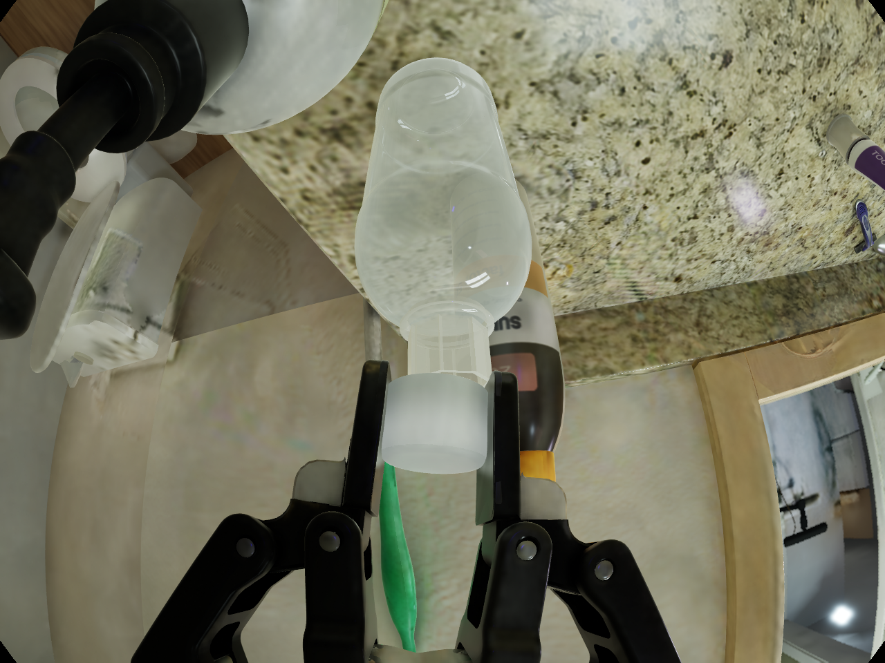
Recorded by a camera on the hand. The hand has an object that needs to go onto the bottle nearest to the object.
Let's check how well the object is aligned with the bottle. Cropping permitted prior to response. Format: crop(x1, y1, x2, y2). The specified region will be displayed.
crop(360, 330, 530, 500)
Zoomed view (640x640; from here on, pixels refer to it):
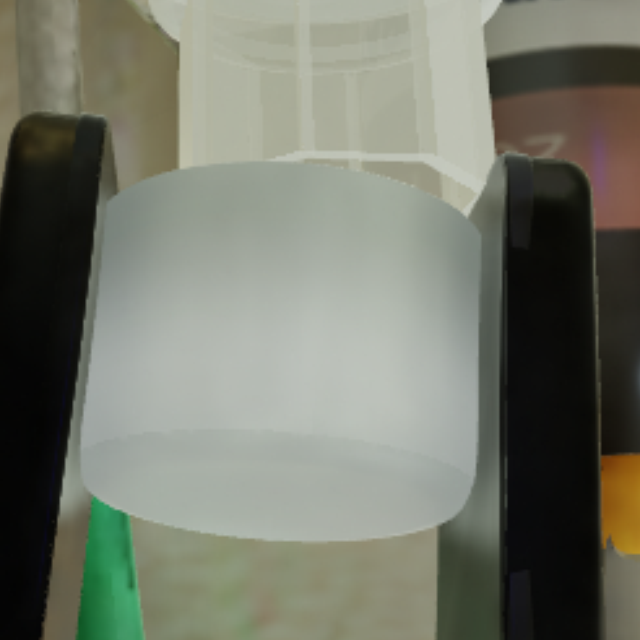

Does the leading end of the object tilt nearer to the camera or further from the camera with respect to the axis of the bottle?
further

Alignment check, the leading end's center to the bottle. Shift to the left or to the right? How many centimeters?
right, 0.36 cm

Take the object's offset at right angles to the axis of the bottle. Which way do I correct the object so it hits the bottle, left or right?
right

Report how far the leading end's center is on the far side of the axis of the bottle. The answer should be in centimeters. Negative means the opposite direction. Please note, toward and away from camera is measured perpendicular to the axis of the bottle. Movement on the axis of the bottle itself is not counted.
0.15
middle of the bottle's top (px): x=336, y=208
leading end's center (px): x=288, y=250
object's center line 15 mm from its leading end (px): x=276, y=446
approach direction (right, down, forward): [-0.04, -0.88, 0.47]
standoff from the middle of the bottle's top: 0.26 cm
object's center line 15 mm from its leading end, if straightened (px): x=295, y=452
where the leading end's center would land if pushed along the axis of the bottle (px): x=287, y=217
